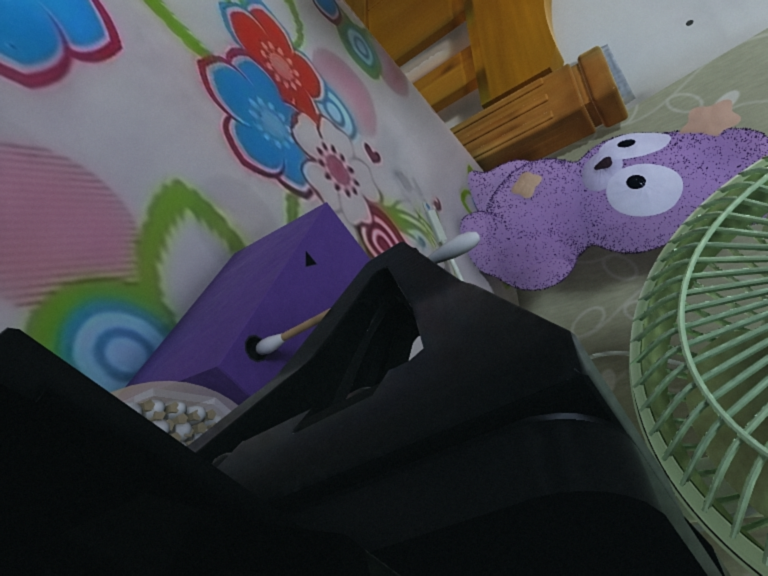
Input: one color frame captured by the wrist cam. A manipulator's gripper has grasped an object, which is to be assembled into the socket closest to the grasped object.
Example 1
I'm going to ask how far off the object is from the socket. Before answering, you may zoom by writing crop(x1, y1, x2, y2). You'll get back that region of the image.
crop(210, 290, 340, 420)
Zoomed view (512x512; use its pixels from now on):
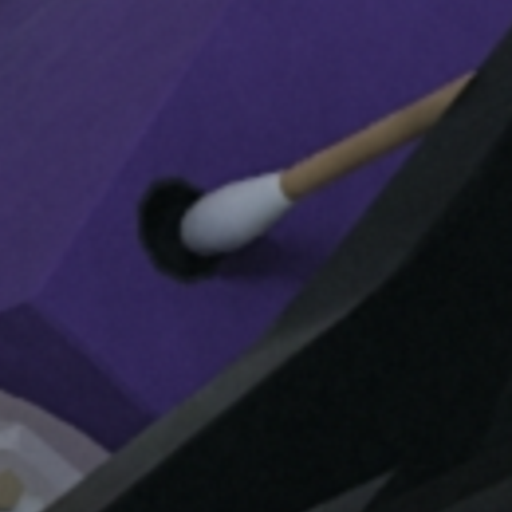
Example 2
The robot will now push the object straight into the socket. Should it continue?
No. Swing the object's tail end 5° toward the bottom of the picture and 6° nearer to the camera, pivoting on its leading end. Then push it straight in.
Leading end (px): (187, 239)
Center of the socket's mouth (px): (181, 230)
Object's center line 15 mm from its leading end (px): (350, 155)
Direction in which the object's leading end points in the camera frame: [-0.81, 0.42, 0.42]
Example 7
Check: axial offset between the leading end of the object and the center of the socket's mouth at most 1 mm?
Yes
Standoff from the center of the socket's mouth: 0.5 mm
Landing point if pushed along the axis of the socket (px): (182, 241)
